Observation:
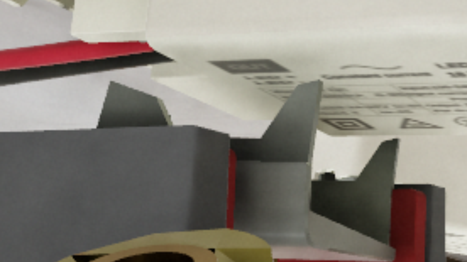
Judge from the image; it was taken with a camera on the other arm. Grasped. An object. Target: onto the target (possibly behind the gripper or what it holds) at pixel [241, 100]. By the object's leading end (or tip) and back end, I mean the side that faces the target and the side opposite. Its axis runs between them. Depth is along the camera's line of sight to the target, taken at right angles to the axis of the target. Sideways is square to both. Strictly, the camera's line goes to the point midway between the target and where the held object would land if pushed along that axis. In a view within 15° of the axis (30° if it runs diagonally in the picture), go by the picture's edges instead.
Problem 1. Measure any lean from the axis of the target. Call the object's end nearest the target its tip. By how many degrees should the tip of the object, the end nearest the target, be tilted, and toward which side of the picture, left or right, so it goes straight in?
2° to the right
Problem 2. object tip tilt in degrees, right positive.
-2
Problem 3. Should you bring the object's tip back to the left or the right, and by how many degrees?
The right, 2°
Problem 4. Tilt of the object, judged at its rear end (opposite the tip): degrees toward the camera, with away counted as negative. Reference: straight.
-3°
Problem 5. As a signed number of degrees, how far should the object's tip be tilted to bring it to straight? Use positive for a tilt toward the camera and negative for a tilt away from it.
-3°
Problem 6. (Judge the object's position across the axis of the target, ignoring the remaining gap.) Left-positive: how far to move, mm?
4.3 mm
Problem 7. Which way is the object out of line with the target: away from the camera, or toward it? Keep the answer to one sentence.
It is out of line toward the camera.
